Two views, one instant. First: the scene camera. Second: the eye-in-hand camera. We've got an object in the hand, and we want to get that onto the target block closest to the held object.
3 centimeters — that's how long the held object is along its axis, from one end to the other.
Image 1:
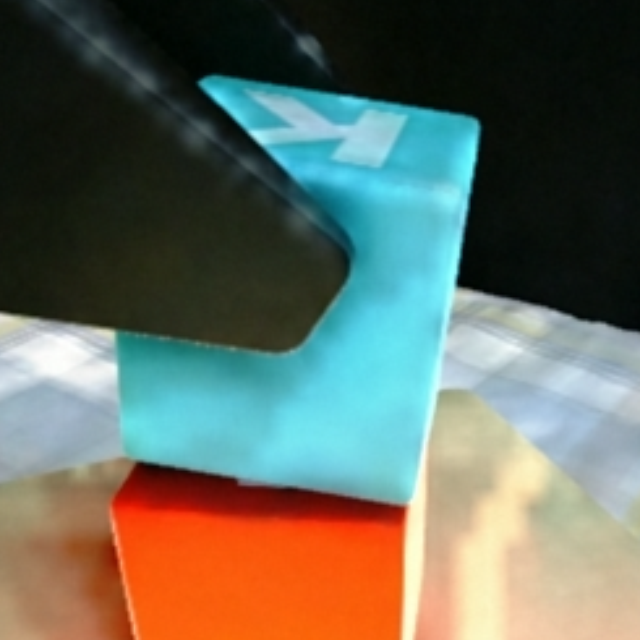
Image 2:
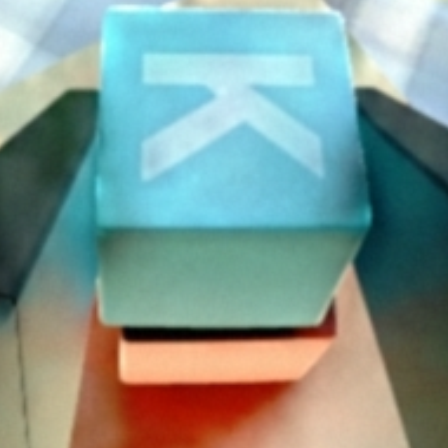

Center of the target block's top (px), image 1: [285, 436]
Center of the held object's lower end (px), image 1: [298, 412]
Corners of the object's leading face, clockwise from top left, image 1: [208, 336], [439, 374], [413, 510], [119, 460]
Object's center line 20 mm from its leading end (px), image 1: [309, 237]
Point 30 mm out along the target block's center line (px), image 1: [266, 151]
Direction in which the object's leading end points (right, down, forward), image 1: [-0.13, 0.81, 0.57]
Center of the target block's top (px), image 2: [227, 239]
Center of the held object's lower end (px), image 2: [208, 229]
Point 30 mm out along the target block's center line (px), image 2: [254, 148]
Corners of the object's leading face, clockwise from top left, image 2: [107, 138], [304, 140], [320, 327], [99, 327]
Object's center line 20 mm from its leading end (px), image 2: [222, 156]
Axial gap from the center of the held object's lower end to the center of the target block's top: 1.5 mm
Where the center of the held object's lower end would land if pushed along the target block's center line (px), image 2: [208, 233]
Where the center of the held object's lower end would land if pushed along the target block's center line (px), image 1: [298, 424]

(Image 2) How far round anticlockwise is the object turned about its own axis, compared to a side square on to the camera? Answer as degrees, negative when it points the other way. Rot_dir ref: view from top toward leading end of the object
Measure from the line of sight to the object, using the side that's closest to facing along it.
10

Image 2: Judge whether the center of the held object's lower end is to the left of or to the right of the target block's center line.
Left

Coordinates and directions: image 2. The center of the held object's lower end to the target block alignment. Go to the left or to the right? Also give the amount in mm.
Right, 2.9 mm

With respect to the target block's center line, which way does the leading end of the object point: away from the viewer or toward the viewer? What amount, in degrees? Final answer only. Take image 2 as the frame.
Toward, 6°

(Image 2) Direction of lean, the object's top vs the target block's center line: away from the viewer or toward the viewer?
Away

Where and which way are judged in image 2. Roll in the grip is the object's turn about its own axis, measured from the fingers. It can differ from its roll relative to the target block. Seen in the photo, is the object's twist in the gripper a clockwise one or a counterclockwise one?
It's a clockwise twist.
